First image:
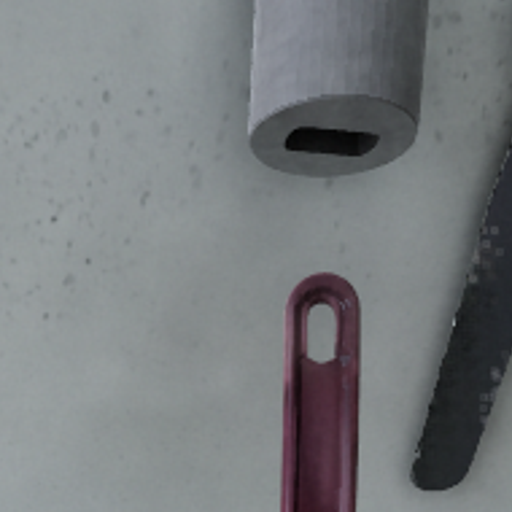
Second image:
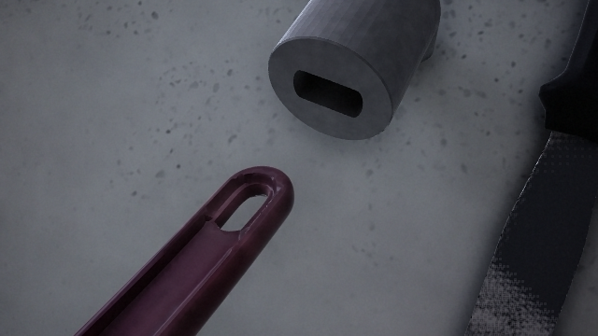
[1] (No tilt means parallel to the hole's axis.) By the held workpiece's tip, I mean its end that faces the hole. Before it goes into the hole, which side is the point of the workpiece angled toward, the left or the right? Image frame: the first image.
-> It's angled toward the left.
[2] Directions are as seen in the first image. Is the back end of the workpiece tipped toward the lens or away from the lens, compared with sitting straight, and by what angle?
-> Toward the lens, 16°
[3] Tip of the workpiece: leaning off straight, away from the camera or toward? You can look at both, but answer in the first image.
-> Away
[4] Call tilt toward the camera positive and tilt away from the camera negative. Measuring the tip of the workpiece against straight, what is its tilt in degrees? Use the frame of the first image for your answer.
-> -16°
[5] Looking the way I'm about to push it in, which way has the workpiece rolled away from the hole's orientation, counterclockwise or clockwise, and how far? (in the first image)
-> Counterclockwise, 13°.
